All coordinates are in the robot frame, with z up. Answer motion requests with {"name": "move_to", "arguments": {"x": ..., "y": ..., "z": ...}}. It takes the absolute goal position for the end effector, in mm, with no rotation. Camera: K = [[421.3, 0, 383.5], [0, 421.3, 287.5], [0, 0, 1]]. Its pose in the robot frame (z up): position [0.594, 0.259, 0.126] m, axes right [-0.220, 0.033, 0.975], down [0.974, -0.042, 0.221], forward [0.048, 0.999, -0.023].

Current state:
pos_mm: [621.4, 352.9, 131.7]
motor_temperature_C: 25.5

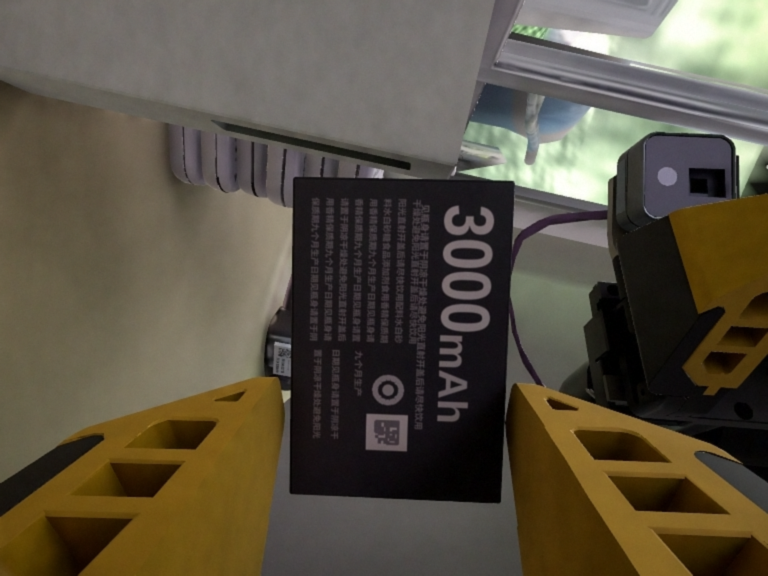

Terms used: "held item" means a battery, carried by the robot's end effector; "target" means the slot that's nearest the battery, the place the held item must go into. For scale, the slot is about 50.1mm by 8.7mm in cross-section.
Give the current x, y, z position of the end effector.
[621.4, 352.9, 131.7]
